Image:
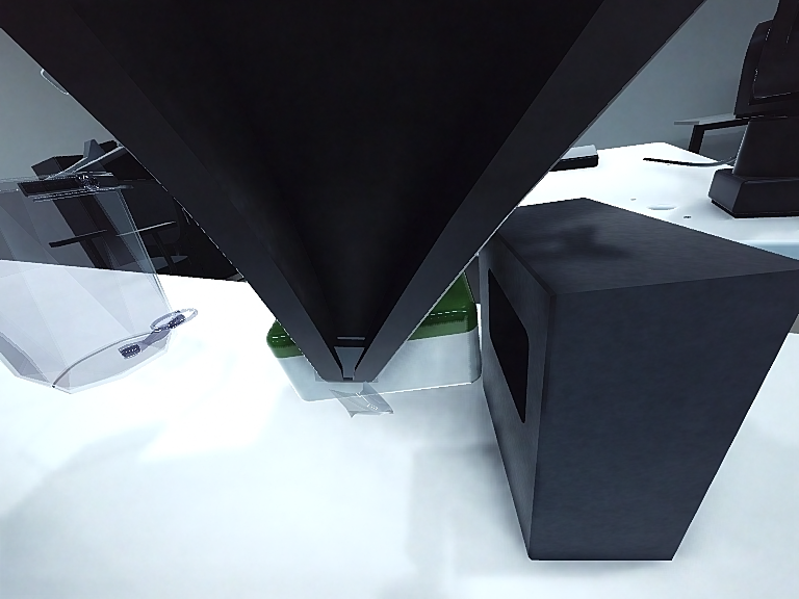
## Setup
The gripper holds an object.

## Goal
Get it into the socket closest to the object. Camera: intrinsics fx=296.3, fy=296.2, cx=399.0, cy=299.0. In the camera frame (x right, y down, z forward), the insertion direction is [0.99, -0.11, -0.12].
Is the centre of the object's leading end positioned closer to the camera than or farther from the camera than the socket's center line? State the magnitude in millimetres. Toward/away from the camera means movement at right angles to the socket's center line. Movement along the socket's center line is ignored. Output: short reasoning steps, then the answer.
Leading end at (468, 303), socket at (503, 335)
Gap along the axis ≈ 7.1 mm
Pushed straight in, it lands at (498, 300)
Its miss has a component of 0.9 px farther from the camera
Scale that way ≈ 0.87 px/mm
Offset = 0.9 / 0.87 = 1.0 mm
=> Farther, 1.0 mm
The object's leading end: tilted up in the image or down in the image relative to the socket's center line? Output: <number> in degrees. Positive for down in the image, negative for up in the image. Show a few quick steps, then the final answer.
Leading end at (468, 303)
10 mm back along its center line: (428, 309)
If it were straight, that would be at (428, 307)
The difference has a component of 1.9 px down in the image
At about 3.99 px/mm, that's 1.9 / 3.99 = 0.5 mm
Its rear end leans asin(0.5 / 10) = 3° that way, so its leading end points up in the image
=> -3
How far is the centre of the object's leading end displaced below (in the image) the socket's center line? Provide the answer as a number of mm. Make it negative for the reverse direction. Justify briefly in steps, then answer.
Leading end at (468, 303), socket at (503, 335)
Gap along the axis ≈ 7.1 mm
Pushed straight in, it lands at (498, 300)
Its miss has a component of 35.6 px up in the image
Scale that way ≈ 4.18 px/mm
Offset = 35.6 / 4.18 = 8.5 mm
=> -8.5
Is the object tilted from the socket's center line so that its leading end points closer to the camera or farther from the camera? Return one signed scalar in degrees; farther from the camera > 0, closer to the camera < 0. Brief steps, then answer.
If it were straight, the object would be seen about 84° from end-on
It's seen about 85° from end-on
Its rear end leans 85 - 84 = 1° farther from the camera, so its leading end points closer to the camera
=> -1
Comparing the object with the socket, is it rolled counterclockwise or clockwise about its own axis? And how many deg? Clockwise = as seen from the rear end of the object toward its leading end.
Clockwise, 8°
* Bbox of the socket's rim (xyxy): [488, 265, 529, 429]
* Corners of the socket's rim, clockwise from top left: (488, 265), (529, 336), (524, 429), (489, 335)
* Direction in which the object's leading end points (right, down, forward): [0.98, -0.16, -0.13]
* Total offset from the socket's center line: 8.6 mm
